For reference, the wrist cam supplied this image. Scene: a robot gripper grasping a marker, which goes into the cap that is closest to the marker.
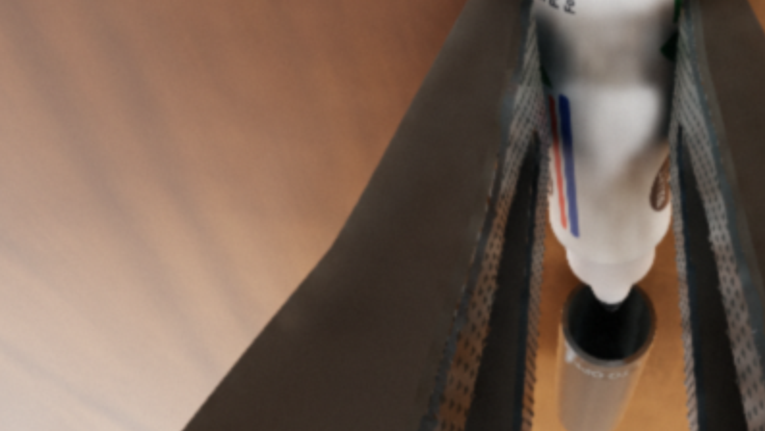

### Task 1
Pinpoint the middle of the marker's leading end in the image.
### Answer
[611, 305]

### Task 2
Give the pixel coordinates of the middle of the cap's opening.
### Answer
[609, 318]

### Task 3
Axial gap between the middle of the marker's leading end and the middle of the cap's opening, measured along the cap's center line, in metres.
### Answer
0.0015 m

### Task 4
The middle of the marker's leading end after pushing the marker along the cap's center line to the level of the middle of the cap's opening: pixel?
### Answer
[610, 309]

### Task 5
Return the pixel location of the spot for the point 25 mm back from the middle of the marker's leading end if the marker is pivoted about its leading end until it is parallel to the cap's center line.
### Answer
[630, 223]

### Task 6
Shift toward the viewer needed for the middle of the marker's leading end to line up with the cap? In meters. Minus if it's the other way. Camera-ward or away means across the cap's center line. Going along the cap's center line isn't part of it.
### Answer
+0.0016

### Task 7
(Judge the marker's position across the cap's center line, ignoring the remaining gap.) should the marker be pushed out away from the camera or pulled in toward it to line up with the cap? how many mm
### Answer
pulled in toward the camera, 1.6 mm

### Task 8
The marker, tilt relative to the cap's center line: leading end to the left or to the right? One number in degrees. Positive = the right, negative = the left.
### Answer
+6
